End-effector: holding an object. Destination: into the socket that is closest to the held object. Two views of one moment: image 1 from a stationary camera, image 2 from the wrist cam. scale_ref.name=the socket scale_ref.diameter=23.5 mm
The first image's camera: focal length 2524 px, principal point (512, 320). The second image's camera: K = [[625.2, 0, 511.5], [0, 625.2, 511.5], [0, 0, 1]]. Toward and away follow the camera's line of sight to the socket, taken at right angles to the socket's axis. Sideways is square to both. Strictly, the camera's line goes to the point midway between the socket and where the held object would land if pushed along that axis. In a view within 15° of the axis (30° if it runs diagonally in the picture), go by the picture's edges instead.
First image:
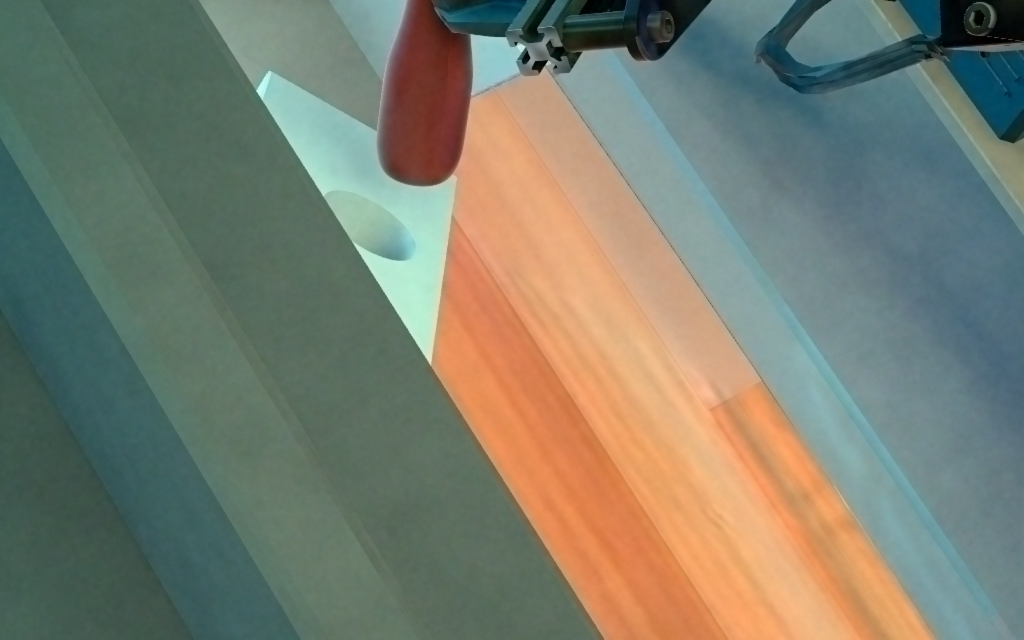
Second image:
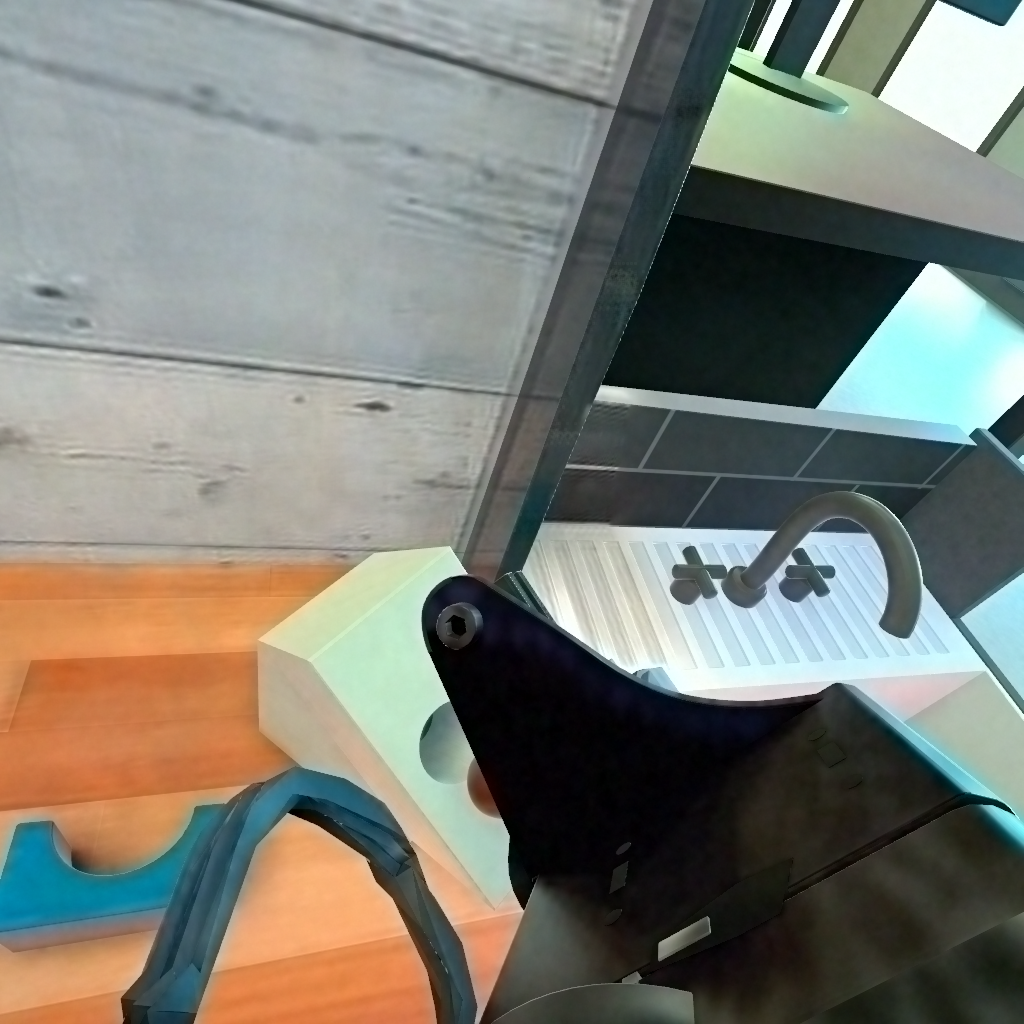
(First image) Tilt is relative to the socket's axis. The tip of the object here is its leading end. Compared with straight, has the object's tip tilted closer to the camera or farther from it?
Farther from the camera.

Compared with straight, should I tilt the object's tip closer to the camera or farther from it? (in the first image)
Closer to the camera.

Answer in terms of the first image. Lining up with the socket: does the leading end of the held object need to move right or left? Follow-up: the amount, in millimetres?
1.9 mm left

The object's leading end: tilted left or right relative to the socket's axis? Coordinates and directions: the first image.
Right

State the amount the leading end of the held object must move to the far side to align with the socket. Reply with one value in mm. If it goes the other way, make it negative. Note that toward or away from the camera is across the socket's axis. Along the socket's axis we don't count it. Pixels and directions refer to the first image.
-8.4
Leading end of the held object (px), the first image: (415, 170)
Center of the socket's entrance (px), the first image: (369, 225)
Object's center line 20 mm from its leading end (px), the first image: (427, 89)
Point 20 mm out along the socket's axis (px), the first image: (416, 153)
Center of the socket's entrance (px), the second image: (456, 741)
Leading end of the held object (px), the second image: (486, 782)
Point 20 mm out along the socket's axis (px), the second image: (492, 758)
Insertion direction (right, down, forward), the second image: [-0.54, 0.09, 0.83]
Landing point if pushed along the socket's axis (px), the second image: (462, 769)
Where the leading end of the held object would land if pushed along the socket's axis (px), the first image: (385, 216)
